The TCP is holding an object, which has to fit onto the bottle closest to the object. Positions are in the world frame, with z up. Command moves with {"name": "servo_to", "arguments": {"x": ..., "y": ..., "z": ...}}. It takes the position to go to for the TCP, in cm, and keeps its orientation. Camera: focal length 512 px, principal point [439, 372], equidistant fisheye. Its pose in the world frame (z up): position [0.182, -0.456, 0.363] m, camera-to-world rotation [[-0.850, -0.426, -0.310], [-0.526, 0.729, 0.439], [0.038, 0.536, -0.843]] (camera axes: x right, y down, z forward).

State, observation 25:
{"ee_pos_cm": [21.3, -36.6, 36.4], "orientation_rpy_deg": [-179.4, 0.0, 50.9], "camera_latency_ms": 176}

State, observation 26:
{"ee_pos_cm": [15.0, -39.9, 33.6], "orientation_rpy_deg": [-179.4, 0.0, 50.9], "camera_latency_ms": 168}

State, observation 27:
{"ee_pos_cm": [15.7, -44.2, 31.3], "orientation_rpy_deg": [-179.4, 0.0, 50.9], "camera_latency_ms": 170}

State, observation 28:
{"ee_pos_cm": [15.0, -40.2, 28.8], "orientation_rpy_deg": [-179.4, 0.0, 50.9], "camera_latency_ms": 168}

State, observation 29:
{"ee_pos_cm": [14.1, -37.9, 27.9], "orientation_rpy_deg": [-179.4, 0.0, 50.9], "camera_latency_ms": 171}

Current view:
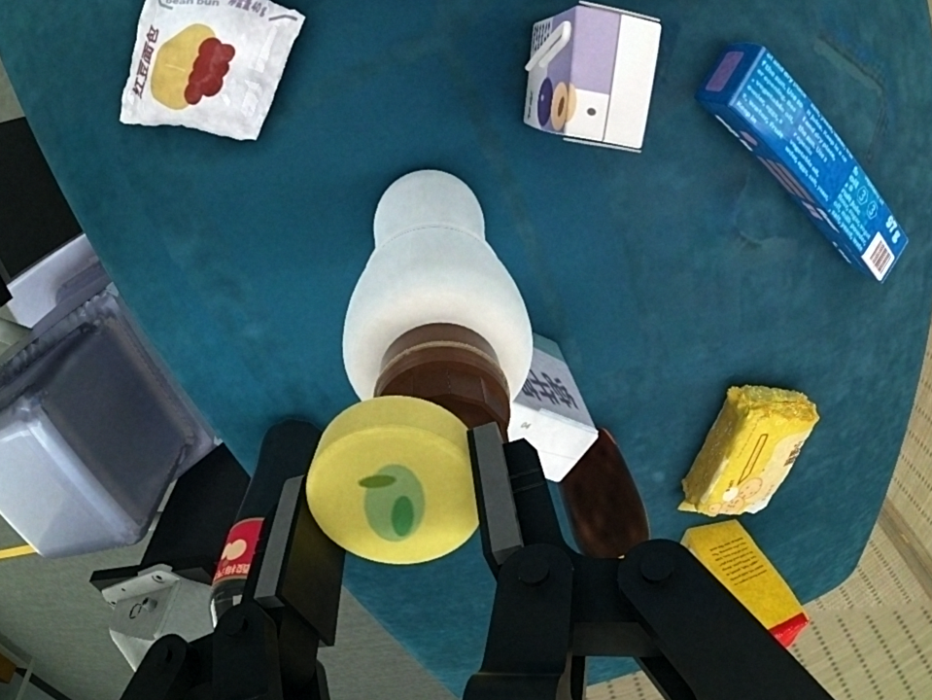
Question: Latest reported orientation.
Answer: [-179.4, 0.0, 50.9]
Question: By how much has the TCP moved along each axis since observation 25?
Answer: [-7.2, -1.3, -8.5]
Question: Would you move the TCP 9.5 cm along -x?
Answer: {"name": "servo_to", "arguments": {"x": 4.6, "y": -37.9, "z": 27.9}}
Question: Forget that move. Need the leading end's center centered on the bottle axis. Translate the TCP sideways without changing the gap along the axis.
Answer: {"name": "servo_to", "arguments": {"x": 13.0, "y": -38.3, "z": 27.9}}
